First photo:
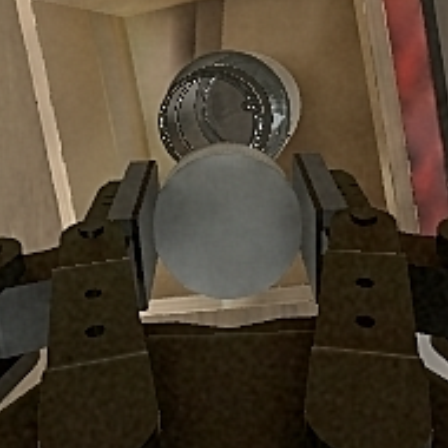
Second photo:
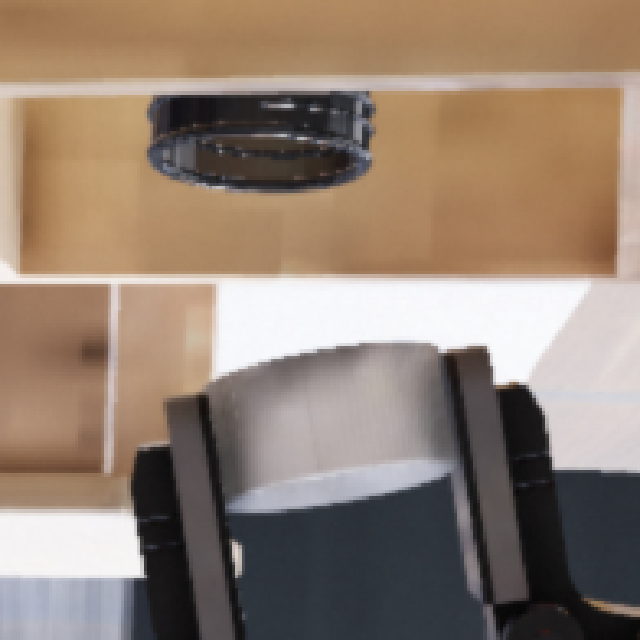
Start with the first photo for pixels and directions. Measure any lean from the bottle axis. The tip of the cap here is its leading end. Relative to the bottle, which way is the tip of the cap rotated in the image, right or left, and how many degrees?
Left, 11 degrees
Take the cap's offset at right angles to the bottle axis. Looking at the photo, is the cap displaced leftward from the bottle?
No
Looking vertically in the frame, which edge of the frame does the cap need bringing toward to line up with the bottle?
The top edge
